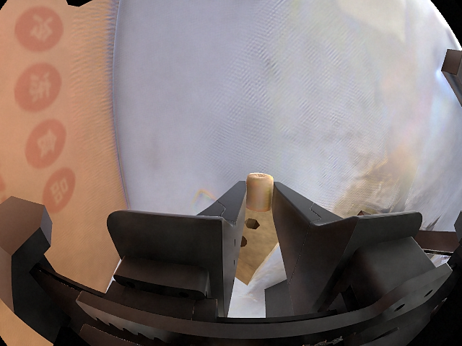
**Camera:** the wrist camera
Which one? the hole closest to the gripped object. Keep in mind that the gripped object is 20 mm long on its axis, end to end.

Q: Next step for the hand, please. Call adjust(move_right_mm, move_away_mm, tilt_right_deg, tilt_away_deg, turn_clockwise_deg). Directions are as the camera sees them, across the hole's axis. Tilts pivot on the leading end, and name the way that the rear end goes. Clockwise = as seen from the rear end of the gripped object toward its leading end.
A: adjust(-7.1, 1.4, 12, -7, 0)
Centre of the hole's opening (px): (235, 239)
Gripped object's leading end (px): (257, 206)
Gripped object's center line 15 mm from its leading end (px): (259, 183)
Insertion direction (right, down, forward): [-0.17, 0.84, 0.51]
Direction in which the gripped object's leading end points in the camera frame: [-0.01, 0.93, 0.36]
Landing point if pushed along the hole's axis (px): (244, 243)
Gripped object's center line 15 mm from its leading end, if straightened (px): (264, 186)
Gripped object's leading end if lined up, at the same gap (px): (246, 201)
